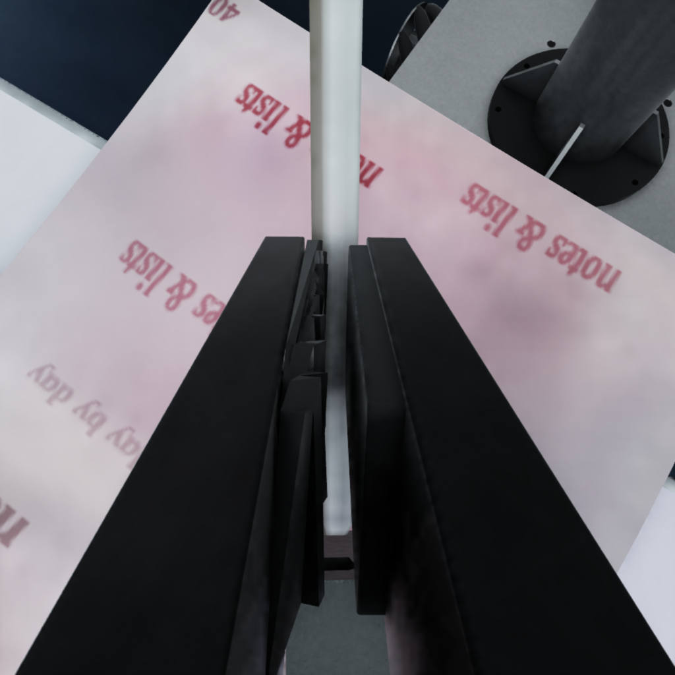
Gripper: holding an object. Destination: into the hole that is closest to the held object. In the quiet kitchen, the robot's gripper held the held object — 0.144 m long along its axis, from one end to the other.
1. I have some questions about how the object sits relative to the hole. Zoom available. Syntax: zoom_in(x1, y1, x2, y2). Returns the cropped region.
zoom_in(210, 380, 460, 630)
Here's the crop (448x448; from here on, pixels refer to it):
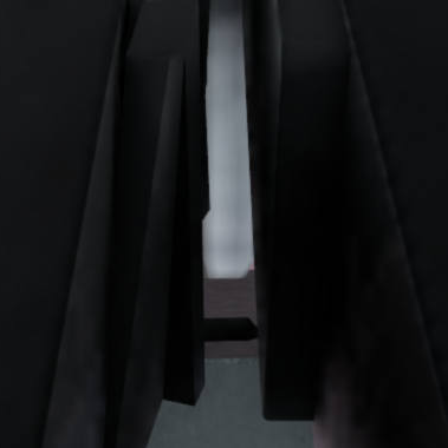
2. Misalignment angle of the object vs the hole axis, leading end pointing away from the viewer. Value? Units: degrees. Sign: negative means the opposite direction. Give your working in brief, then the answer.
If it were straight, the object would be seen about 64° from end-on
It's seen about 61° from end-on
Its back end leans 64 - 61 = 3° toward the viewer, so its leading end points away from the viewer
=> 3
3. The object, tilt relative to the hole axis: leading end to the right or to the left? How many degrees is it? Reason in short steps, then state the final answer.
Leading end at [220, 270]
20 mm back along its center line: [221, 90]
If it were straight, that would be at [218, 87]
The difference has a component of 2.8 px to the right
At about 9.46 px/mm, that's 2.8 / 9.46 = 0.3 mm
Its back end leans asin(0.3 / 20) = 1° that way, so its leading end points to the left
=> Left, 1 degree
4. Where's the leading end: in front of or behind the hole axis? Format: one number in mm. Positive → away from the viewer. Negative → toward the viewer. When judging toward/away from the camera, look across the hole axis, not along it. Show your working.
Leading end at [220, 270], hole at [215, 329]
Gap along the axis ≈ 6.4 mm
Pushed straight in, it lands at [221, 328]
Its miss has a component of 1.1 px away from the viewer
Scale that way ≈ 4.95 px/mm
Offset = 1.1 / 4.95 = 0.2 mm
=> 0.2
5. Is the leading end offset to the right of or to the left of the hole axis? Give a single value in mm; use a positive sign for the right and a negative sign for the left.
0.7
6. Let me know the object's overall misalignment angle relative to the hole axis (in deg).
3 degrees
